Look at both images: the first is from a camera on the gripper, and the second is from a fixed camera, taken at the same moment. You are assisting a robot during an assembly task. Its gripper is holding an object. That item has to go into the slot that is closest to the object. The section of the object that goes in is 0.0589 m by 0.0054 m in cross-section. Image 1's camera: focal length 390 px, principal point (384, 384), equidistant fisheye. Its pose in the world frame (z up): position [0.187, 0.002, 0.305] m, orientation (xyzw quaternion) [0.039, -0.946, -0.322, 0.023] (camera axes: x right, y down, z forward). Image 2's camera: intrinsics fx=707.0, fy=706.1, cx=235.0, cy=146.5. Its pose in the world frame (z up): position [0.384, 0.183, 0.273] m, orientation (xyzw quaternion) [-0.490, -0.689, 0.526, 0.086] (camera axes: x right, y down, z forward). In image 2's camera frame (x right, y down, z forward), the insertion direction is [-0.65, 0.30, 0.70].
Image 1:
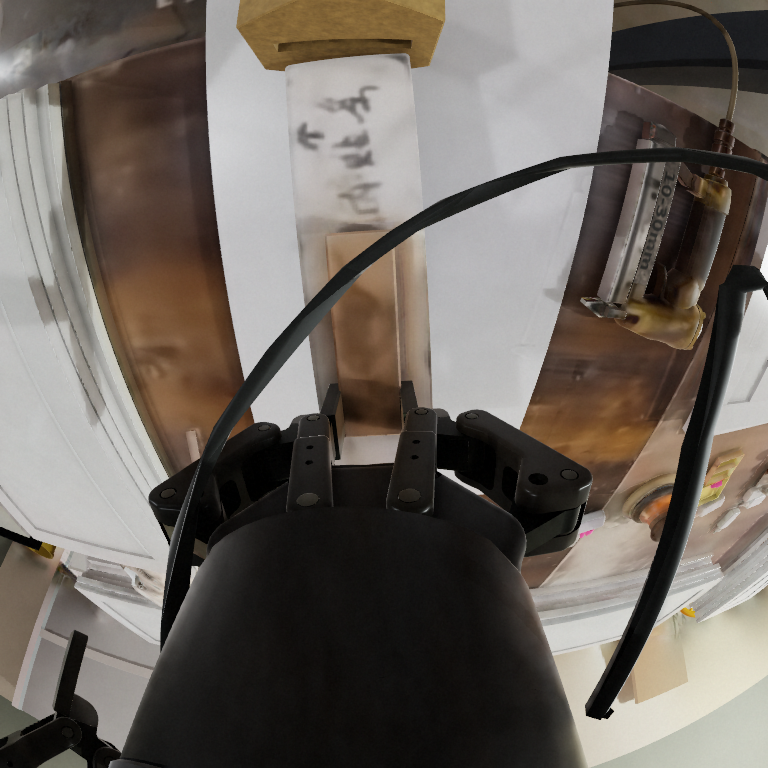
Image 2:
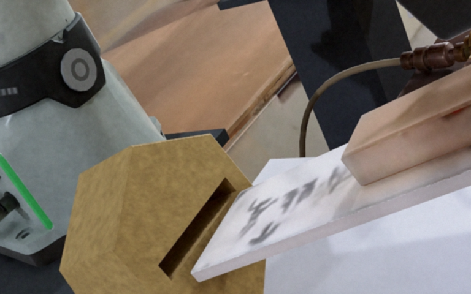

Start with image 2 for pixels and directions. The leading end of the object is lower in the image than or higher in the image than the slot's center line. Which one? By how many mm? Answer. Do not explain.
6.9 mm lower
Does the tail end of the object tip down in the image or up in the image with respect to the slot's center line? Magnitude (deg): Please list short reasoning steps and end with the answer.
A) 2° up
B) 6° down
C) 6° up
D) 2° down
Leading end at (219, 234)
50 mm back along its center line: (299, 202)
If it were straight, that would be at (296, 208)
The difference has a component of 4.5 px up in the image
At about 2.42 px/mm, that's 4.5 / 2.42 = 1.9 mm
Its tail end leans asin(1.9 / 50) = 2° that way, so its leading end points down in the image
=> A
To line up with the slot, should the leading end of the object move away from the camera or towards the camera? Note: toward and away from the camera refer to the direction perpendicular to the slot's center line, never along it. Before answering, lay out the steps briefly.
Image 2: leading end at (219, 234), slot at (200, 225)
Image 1: leading end at (347, 58), slot at (342, 43)
Let g be the gap along the axis, d the offset away from image 2's camera, and s the offset downward in image 2
s ≈ 6.9 mm
In image 2 it looks 7.0 mm out along the axis: 0.65 g + 0.76 d - 0.01 s = 7.0
In image 1 it looks 2.3 mm across the axis (right is positive): 0.93 d - 0.38 s = 2.3
Solving: g = 4.7 mm, d = 5.3 mm
=> towards
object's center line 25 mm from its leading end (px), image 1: (349, 103)
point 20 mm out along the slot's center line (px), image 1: (341, 78)
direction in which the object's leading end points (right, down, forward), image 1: [-0.06, -0.93, -0.36]
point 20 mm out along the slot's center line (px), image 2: (227, 215)
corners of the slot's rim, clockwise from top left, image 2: (225, 177), (236, 190), (171, 280), (158, 265)
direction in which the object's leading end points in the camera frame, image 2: [-0.69, 0.35, 0.64]
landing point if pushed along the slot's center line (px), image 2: (213, 236)
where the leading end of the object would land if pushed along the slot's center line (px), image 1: (347, 51)
